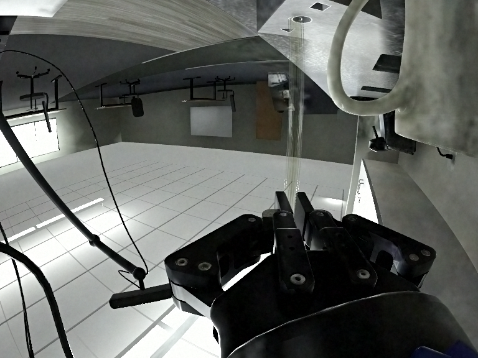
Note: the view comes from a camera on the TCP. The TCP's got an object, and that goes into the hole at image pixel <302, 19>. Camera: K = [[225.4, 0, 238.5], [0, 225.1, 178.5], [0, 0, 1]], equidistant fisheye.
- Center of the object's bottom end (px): [295, 18]
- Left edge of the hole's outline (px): [292, 19]
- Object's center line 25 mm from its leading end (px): [296, 50]
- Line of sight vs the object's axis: 66°
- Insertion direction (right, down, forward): [0.00, -0.95, -0.31]
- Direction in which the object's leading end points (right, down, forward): [0.01, -0.95, -0.30]
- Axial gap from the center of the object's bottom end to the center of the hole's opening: 3 mm
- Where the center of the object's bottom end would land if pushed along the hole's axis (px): [295, 15]
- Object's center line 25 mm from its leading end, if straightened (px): [296, 51]

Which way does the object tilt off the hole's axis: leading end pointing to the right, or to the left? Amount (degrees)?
0°

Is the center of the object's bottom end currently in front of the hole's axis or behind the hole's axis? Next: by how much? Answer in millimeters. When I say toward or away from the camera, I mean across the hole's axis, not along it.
9 mm in front
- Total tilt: 1°
